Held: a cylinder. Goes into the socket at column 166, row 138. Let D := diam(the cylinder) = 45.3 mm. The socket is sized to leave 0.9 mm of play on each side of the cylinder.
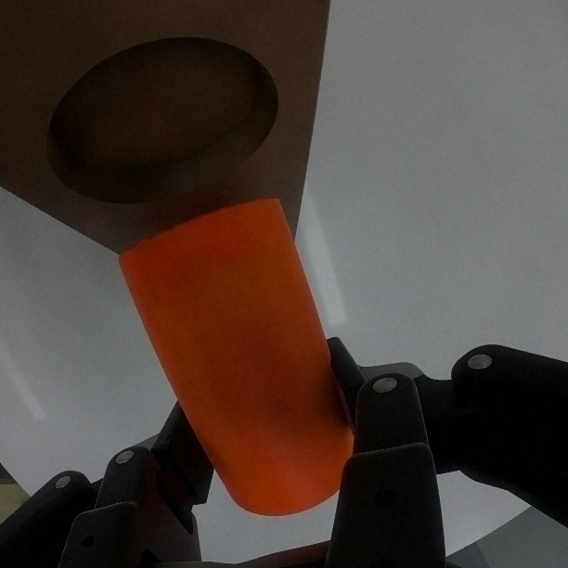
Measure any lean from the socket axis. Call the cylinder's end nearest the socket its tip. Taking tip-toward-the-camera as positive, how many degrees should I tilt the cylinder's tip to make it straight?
-18 degrees
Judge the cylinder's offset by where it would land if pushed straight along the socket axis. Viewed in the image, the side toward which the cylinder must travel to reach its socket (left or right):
Left
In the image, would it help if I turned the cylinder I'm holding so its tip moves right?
Yes
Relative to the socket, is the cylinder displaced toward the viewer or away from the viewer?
Away from the viewer
